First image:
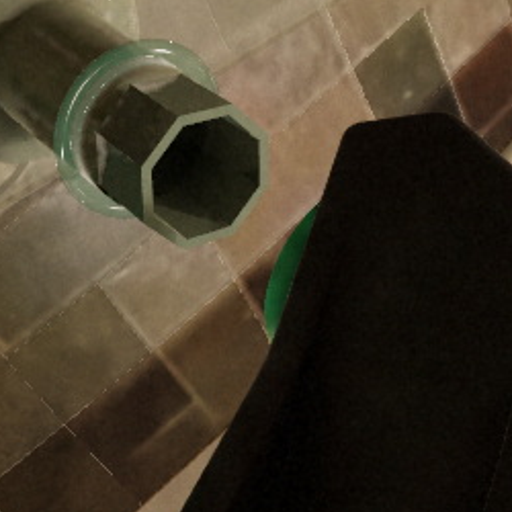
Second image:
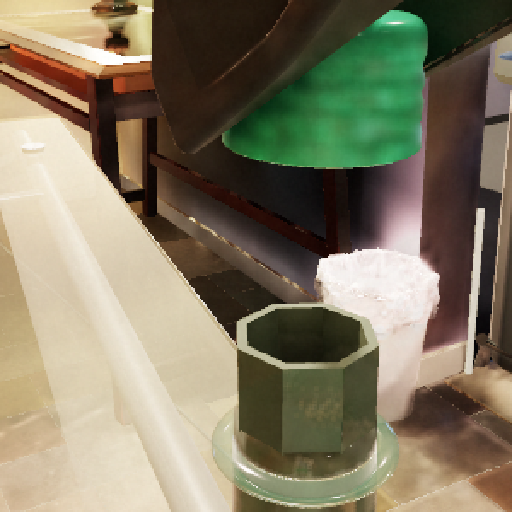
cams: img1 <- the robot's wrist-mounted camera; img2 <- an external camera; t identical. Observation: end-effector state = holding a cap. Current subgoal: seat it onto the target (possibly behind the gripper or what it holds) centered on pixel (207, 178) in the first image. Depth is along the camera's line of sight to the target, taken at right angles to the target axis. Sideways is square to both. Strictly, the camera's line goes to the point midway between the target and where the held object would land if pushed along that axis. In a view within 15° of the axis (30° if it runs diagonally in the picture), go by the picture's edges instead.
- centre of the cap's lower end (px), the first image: (357, 273)
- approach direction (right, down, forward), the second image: [0.02, 0.95, 0.31]
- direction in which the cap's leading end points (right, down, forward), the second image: [-0.01, 0.95, 0.30]
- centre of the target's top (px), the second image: (305, 333)
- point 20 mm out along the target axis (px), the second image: (307, 194)
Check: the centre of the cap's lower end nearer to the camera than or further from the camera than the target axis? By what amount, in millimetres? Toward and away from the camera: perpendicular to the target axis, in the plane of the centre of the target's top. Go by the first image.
3.1 mm further
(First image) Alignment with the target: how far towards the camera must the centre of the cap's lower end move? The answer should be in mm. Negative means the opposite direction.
3.1
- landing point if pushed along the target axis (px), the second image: (317, 324)
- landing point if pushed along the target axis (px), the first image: (224, 186)
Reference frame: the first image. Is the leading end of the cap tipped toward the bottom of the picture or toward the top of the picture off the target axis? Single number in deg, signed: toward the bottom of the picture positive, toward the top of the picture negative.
-0.7
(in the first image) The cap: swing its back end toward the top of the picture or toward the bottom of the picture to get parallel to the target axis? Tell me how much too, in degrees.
0.7 deg up
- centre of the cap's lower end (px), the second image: (320, 142)
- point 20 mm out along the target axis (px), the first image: (303, 243)
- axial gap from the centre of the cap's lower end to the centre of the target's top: 26.2 mm
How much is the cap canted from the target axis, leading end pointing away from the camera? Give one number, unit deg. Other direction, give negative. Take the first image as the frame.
-1.4
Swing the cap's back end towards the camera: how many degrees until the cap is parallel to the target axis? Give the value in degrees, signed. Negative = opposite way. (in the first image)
1.4
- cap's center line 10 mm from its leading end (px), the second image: (323, 66)
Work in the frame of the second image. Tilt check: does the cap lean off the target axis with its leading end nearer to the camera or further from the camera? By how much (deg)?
0.6 deg nearer
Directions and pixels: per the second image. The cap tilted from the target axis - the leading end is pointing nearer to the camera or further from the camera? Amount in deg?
0.6 deg nearer
